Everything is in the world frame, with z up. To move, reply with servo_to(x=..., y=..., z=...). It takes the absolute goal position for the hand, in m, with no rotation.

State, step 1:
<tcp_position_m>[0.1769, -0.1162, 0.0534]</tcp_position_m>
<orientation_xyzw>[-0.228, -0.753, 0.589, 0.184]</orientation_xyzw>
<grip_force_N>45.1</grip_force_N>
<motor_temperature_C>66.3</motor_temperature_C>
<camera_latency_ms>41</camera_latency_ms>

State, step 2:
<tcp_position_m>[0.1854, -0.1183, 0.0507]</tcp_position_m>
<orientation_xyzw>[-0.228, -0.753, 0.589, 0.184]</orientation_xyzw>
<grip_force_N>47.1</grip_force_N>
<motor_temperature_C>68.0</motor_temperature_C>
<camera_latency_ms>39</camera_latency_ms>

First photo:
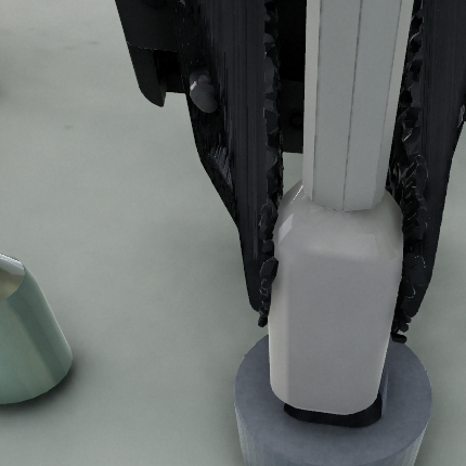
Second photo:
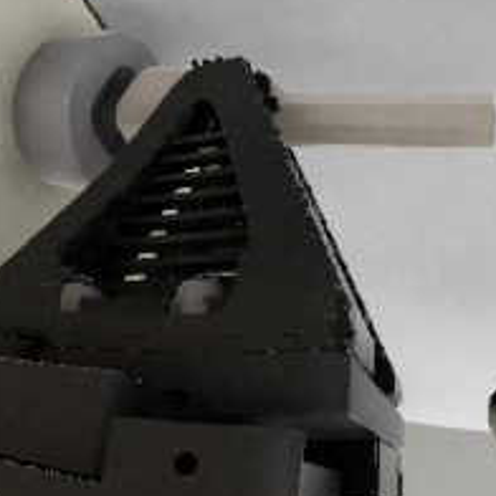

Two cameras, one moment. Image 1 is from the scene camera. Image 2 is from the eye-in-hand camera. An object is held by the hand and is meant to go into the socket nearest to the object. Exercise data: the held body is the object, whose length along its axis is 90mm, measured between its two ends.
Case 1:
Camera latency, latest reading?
39 ms
